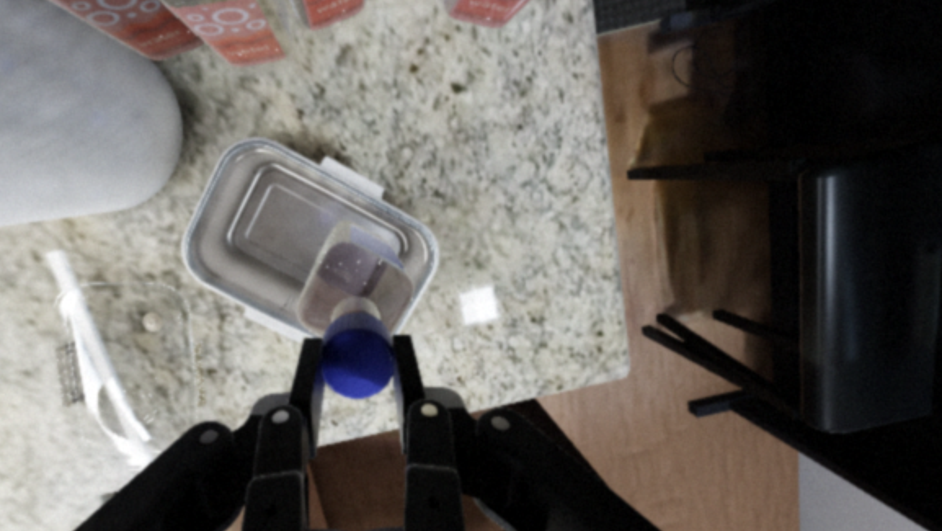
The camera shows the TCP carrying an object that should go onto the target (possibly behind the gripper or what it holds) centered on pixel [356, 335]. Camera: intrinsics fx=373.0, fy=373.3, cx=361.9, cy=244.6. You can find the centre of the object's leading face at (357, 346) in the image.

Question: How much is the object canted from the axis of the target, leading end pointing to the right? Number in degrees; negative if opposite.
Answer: 1
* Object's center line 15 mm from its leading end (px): (357, 363)
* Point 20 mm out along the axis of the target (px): (357, 355)
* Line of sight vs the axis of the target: 24 degrees
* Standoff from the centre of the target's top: 16 mm
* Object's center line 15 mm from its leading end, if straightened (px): (358, 363)
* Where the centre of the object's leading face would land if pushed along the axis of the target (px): (356, 331)
